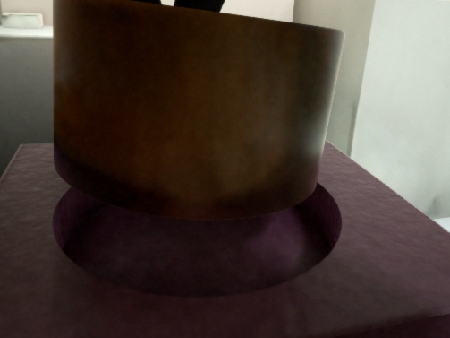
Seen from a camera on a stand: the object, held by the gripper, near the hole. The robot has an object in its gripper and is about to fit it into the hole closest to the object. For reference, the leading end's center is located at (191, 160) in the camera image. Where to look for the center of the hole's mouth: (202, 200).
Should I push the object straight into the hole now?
Not yet. Tilt the object's back end 4° to the left and 3° toward the viewer, pivoting on its leading end. Move the object 3.8 mm to the right and 13.7 mm toward the viewer. Then guide it straight in.
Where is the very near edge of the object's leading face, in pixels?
(189, 221)
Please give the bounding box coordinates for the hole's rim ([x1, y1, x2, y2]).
[52, 149, 341, 296]
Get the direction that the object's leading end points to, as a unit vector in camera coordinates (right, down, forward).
[-0.13, 0.95, 0.28]
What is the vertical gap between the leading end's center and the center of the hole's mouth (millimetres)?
7.3 mm
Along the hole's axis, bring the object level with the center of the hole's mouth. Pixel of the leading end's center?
(191, 180)
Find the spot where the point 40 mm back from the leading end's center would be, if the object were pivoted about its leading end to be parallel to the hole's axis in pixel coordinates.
(193, 38)
